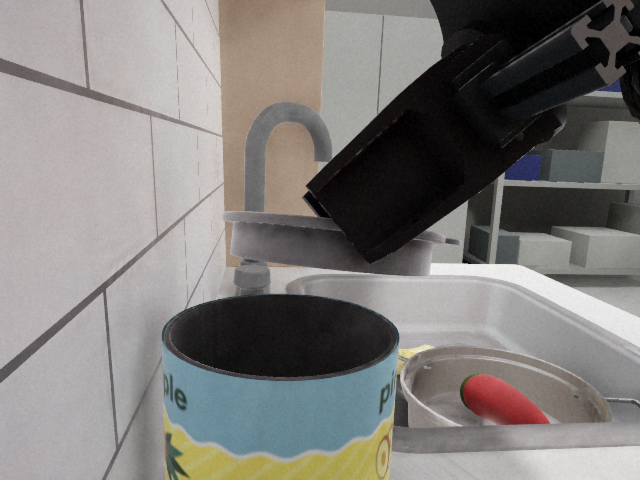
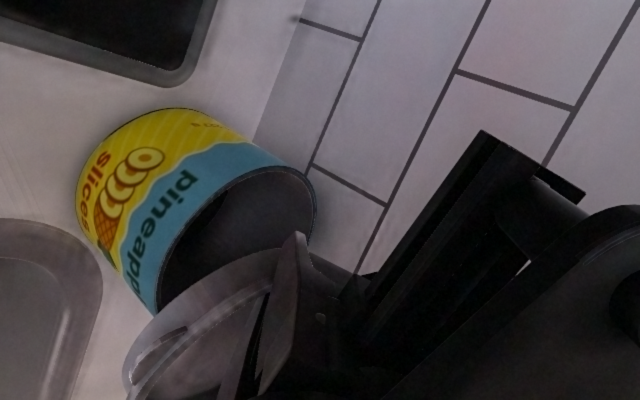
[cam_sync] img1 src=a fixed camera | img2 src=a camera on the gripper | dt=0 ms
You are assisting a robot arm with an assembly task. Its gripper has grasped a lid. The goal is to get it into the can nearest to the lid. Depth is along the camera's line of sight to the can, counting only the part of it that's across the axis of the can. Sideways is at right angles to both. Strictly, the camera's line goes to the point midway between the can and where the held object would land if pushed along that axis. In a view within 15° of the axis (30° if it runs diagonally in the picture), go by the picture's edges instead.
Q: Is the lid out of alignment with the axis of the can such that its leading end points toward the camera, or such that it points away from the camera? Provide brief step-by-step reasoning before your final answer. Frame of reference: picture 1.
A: If it were straight, the lid would be seen about 77° from end-on
It's seen about 87° from end-on
Its back end leans 87 - 77 = 10° away from the camera, so its leading end points toward the camera
Answer: toward
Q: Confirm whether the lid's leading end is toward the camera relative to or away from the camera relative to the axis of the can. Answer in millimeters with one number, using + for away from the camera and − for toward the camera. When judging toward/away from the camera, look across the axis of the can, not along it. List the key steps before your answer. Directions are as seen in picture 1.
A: Picture 1: leading end at (329, 264), can at (283, 326)
Picture 2: leading end at (232, 326), can at (247, 256)
Let g be the gap along the axis, d the offset away from picture 1's camera, and s the offset to the right in picture 1
s ≈ 12.8 mm
In picture 1 it looks 18.7 mm out along the axis: 0.94 g + 0.35 d - 0.02 s = 18.7
In picture 2 it looks 17.3 mm across the axis (down is positive): 0.91 d + 0.42 s = 17.3
Solving: g = 15.3 mm, d = 13.1 mm
Answer: 13.1
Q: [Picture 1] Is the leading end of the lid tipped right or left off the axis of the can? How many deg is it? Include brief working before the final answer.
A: Leading end at (329, 264)
10 mm back along its center line: (333, 231)
If it were straight, that would be at (331, 231)
The difference has a component of 2.3 px right
At about 3.34 px/mm, that's 2.3 / 3.34 = 0.7 mm
Its back end leans asin(0.7 / 10) = 4° that way, so its leading end points left
Answer: left, 4°
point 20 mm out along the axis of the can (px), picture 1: (285, 256)
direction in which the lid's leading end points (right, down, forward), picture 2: [-0.60, -0.61, 0.52]
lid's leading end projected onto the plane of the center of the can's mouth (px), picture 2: (200, 294)
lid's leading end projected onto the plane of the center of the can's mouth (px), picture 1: (327, 312)
